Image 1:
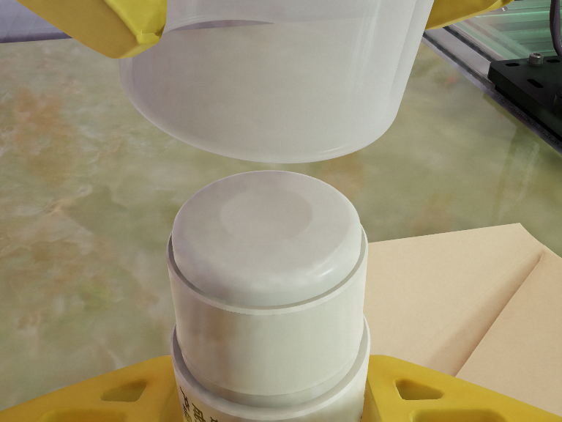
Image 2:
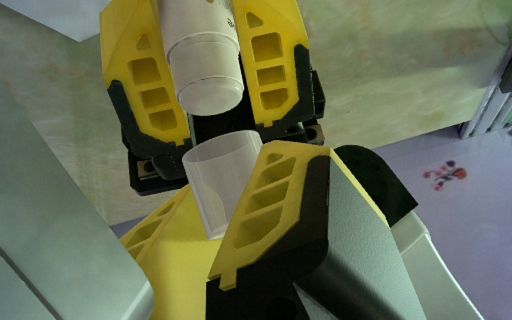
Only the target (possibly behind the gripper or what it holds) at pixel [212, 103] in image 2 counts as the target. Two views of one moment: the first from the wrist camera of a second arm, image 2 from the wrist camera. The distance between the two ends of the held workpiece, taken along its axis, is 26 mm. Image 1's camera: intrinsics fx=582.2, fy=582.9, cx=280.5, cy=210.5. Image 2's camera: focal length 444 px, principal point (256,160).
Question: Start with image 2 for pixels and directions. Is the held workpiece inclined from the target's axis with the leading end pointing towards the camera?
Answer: Yes
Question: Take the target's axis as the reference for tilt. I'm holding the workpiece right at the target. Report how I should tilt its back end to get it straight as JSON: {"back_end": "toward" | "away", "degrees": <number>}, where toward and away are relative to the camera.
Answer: {"back_end": "toward", "degrees": 7}
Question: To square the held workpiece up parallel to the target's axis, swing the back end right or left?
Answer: Left
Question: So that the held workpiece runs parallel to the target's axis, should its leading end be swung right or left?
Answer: Right
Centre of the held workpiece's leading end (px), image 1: (262,79)
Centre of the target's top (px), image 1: (267,212)
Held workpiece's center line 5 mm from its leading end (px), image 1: (268,28)
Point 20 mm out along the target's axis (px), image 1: (265,27)
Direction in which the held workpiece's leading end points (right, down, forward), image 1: [-0.13, 0.73, 0.68]
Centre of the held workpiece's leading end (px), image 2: (220,146)
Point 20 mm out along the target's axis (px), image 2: (224,160)
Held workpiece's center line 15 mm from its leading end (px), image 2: (236,191)
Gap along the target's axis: 15.2 mm
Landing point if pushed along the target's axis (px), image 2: (211,104)
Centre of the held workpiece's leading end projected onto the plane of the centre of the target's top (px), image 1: (264,213)
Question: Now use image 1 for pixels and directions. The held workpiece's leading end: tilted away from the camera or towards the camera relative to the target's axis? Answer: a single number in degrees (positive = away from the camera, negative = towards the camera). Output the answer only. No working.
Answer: +8
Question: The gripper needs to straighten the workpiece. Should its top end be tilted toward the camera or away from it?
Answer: away
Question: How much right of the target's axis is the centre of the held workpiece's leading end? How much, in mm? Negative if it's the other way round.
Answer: -0.3
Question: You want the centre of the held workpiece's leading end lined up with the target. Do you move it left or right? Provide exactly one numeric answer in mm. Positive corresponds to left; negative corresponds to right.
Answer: -0.3
